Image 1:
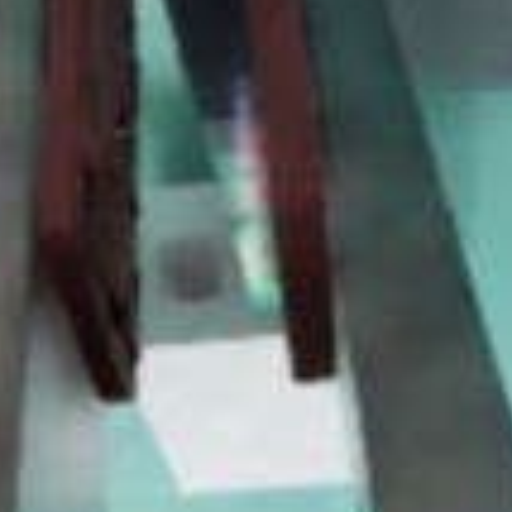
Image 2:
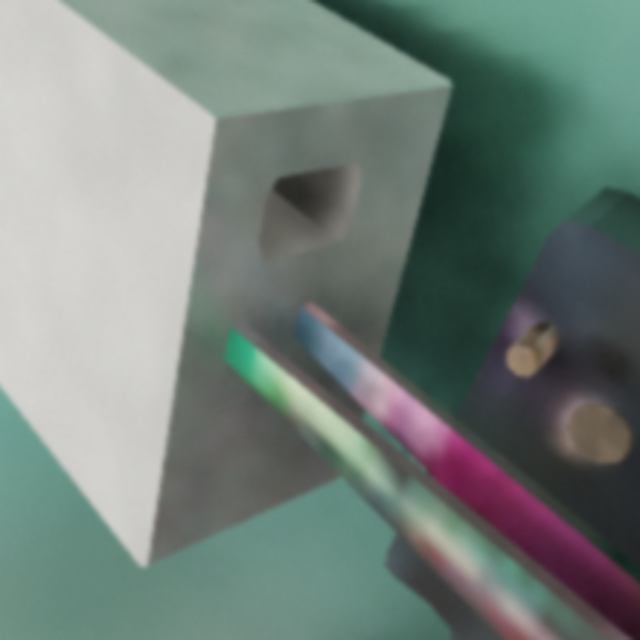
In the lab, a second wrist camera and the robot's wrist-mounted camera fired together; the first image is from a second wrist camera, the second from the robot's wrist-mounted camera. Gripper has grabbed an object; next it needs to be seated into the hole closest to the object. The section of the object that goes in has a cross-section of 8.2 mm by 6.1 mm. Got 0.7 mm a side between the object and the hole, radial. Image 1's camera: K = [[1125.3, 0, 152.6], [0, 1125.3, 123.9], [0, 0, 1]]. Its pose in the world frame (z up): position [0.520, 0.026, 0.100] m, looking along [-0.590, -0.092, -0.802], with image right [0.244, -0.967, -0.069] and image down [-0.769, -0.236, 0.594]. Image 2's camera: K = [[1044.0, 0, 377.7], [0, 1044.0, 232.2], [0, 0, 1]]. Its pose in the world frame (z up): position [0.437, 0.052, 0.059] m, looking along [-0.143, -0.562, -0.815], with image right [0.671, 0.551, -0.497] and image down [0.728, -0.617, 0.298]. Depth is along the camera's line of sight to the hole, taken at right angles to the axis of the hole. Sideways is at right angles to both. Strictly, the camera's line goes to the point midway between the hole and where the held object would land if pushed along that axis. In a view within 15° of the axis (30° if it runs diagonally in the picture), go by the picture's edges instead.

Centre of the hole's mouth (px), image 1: [188, 268]
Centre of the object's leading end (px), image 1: [266, 277]
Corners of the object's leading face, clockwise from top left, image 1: [251, 250], [276, 247], [281, 304], [255, 307]
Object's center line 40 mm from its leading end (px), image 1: [225, 74]
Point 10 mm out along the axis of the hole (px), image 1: [176, 228]
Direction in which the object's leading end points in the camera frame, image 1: [0.18, 0.60, 0.78]
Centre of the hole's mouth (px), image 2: [311, 212]
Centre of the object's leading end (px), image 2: [268, 329]
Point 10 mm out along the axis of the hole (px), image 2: [395, 277]
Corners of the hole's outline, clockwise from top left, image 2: [270, 179], [366, 160], [347, 240], [254, 265]
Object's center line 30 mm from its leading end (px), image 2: [549, 580]
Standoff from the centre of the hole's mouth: 1 mm
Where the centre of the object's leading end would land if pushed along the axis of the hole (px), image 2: [261, 323]
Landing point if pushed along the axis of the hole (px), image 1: [266, 280]
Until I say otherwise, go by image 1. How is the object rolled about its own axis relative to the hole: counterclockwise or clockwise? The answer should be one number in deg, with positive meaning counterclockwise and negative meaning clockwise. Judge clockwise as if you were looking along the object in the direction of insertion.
0
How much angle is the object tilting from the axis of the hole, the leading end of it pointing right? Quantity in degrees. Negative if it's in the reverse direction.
0
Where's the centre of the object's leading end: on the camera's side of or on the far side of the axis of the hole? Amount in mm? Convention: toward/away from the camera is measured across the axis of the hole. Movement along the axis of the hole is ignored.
Camera's side, 5 mm
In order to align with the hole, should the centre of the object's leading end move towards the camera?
No
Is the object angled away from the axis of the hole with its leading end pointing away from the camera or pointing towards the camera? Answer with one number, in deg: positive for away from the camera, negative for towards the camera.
-1
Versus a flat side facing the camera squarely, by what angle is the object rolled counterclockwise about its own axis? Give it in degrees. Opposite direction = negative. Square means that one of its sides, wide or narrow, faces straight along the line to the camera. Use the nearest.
-6
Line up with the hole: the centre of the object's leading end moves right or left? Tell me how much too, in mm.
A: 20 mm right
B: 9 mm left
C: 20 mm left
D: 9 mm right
B
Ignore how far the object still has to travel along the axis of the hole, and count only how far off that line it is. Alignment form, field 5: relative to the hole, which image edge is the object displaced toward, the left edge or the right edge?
Right edge
